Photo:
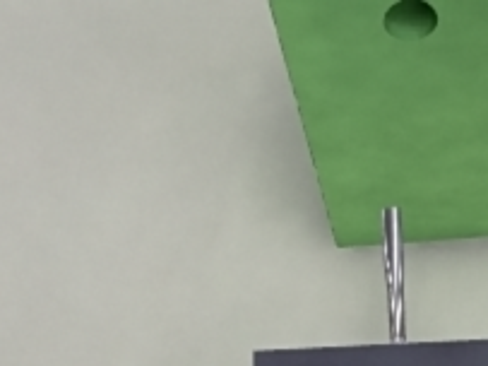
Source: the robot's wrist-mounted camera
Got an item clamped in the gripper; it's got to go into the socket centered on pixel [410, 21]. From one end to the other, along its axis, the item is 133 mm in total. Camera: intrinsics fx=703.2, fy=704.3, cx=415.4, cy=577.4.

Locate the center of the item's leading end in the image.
[390, 208]
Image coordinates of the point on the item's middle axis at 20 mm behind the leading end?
[397, 326]
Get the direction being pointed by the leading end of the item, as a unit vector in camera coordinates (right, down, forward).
[-0.05, -0.96, -0.28]
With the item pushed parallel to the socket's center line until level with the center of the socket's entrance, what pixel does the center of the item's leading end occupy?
[383, 84]
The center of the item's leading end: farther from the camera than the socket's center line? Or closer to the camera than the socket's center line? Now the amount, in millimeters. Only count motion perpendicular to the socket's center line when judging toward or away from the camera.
farther, 13 mm
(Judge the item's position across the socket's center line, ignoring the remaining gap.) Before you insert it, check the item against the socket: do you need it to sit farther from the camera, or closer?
Closer
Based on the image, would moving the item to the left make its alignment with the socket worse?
Yes
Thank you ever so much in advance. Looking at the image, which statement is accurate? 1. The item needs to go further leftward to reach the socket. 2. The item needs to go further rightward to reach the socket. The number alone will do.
2
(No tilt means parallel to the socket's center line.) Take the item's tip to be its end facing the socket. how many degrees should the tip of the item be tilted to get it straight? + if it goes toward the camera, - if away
-20°
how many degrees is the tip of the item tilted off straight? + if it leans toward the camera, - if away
+20°
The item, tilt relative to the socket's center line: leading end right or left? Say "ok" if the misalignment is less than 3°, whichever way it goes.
ok
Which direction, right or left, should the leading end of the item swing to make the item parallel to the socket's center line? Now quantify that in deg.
left, 1°
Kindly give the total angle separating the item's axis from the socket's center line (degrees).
20°
